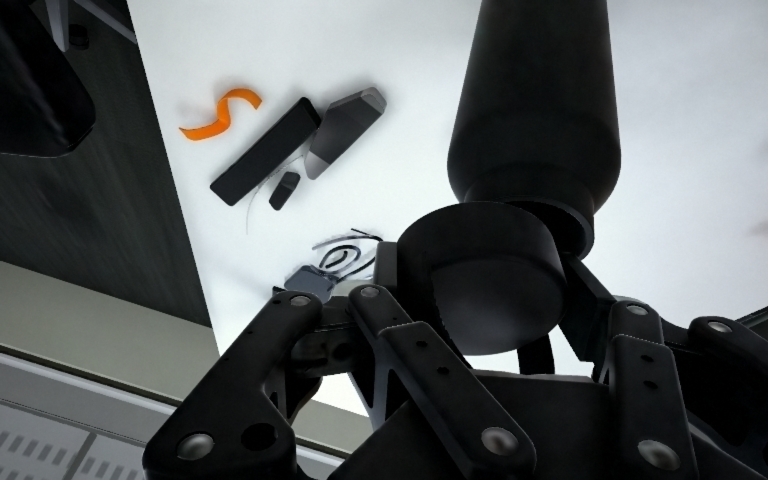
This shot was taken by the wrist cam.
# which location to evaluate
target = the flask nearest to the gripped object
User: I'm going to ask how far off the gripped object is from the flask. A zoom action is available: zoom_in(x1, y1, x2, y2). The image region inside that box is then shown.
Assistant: zoom_in(300, 70, 650, 420)
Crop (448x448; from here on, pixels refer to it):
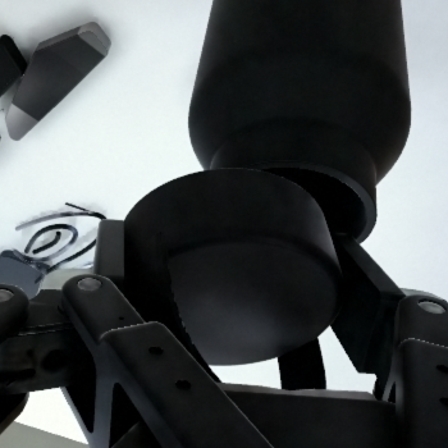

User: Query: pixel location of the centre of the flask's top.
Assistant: (286,217)

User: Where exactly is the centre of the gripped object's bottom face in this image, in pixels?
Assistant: (219,244)

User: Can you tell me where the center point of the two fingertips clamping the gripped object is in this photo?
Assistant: (217,248)

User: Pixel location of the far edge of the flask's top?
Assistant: (278,262)

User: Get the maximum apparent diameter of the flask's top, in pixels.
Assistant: 173 px

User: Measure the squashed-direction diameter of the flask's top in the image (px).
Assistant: 102 px

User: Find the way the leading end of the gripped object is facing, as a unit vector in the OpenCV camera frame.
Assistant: [0.04, -0.71, 0.70]

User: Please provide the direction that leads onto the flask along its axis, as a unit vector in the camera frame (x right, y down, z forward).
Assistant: [0.24, -0.79, 0.56]

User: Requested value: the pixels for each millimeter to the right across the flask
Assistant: 3.3

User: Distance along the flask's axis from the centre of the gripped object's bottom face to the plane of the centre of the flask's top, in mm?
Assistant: 19.0 mm

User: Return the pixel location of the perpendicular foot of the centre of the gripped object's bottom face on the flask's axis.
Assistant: (282,267)

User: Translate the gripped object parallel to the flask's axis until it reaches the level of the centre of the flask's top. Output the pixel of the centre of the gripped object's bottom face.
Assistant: (227,194)

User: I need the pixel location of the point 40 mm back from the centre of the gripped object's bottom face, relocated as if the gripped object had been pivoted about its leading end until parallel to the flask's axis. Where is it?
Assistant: (199,372)

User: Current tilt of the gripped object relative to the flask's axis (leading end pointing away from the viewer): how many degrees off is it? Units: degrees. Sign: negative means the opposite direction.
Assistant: 7

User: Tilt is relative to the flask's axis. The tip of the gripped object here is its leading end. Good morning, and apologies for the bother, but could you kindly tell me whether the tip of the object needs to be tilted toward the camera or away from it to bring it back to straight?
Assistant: Toward

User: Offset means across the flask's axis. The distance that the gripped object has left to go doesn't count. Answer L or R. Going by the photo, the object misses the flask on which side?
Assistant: L

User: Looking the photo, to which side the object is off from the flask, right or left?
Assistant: Left

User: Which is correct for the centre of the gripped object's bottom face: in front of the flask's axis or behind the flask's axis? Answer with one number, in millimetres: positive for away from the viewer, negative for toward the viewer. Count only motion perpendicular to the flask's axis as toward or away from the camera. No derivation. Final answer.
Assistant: -8.3

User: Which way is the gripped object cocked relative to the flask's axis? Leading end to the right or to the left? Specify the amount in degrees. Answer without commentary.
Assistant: Left, 12 deg

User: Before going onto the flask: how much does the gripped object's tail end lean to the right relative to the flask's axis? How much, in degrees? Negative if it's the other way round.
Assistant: 12

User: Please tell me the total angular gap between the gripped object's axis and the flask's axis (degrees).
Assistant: 14 deg
